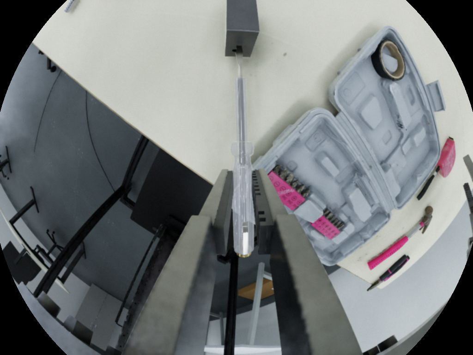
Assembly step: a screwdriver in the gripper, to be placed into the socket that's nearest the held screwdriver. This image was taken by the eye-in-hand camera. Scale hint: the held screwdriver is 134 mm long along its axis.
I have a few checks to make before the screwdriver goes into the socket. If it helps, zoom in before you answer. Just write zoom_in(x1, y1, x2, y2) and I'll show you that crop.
zoom_in(190, 0, 290, 100)
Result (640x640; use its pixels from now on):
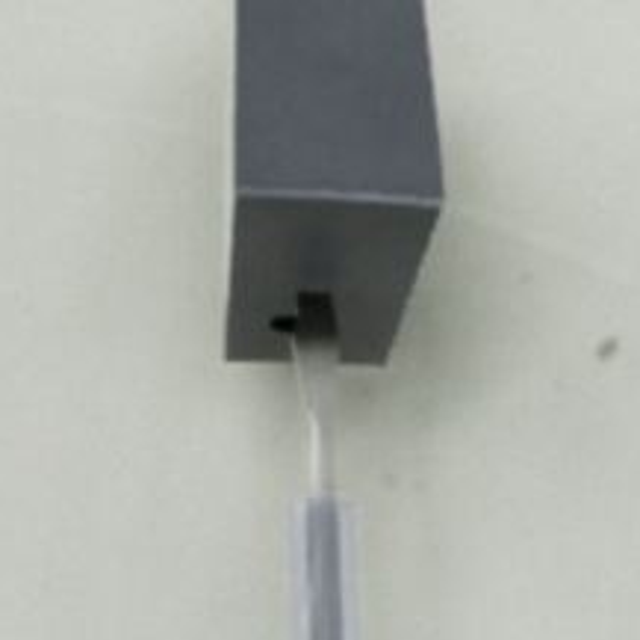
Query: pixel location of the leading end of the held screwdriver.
(314, 293)
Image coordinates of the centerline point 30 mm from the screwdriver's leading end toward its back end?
(324, 575)
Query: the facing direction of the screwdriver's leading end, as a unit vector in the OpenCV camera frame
[-0.03, -0.98, -0.21]
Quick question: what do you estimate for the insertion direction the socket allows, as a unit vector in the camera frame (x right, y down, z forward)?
[-0.02, -0.98, -0.18]
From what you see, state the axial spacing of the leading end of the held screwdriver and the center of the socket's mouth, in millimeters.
1 mm
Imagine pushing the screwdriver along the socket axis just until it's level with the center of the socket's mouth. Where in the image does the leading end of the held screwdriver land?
(313, 288)
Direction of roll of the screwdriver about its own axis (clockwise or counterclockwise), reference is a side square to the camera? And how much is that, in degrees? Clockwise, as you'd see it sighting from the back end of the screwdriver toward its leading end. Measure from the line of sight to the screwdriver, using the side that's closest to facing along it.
Hard to tell from this view: probably between 14 deg clockwise and 17 deg counterclockwise. I'd look again from closer, or from another side.
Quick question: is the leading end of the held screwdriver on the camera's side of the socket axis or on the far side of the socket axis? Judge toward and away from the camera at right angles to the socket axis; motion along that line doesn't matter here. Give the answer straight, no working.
Camera's side
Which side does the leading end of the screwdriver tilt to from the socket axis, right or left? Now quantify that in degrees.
0 deg
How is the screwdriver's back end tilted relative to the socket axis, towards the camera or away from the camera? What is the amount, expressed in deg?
Away, 2 deg
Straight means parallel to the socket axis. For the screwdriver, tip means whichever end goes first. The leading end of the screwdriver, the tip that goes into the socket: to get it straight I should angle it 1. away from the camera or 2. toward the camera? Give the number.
1
